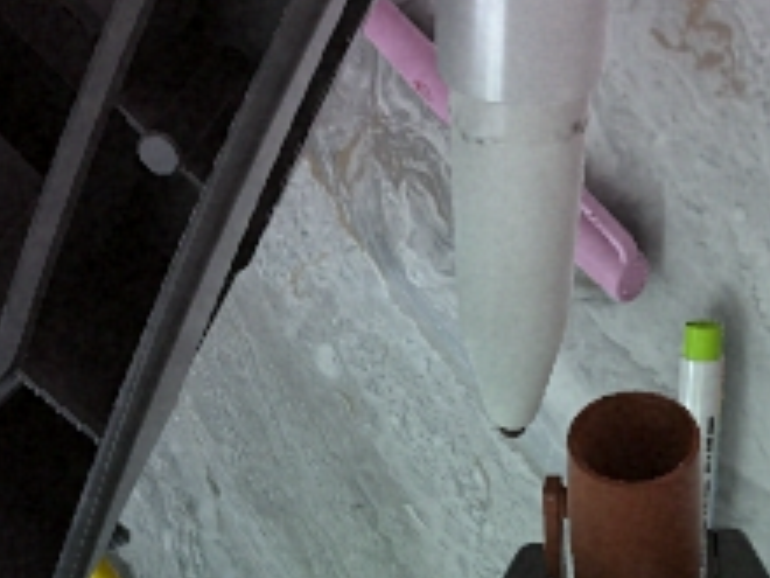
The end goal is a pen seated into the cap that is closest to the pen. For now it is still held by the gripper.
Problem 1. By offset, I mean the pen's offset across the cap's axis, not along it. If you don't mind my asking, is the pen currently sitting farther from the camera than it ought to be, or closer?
closer
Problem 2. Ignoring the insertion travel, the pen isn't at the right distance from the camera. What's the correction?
Move it farther from the camera.
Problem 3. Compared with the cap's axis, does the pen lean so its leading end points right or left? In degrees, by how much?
Left, 6°
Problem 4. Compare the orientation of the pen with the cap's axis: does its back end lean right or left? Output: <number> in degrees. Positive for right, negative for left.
6
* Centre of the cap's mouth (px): (633, 436)
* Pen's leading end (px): (512, 434)
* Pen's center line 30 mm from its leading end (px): (518, 89)
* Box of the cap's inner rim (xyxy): [575, 395, 692, 480]
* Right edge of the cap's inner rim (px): (692, 430)
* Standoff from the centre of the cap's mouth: 2.9 mm
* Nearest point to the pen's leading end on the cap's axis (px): (633, 411)
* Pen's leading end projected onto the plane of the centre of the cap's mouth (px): (515, 458)
